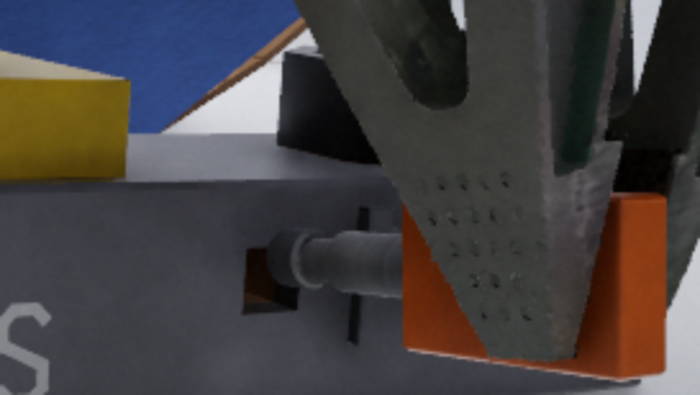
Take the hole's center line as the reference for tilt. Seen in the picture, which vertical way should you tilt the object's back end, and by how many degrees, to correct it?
Down, 8°
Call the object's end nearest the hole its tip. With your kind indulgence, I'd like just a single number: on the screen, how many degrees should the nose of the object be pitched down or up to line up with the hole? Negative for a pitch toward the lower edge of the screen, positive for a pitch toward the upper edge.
+8°
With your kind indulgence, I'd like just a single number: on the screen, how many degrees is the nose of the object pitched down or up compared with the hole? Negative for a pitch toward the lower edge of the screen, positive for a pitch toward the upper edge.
-8°
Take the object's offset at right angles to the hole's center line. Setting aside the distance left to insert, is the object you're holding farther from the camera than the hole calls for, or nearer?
Nearer
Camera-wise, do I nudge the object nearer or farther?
farther
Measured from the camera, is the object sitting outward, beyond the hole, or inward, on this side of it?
Inward
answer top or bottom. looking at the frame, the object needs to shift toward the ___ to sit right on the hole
bottom
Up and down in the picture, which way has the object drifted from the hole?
Up
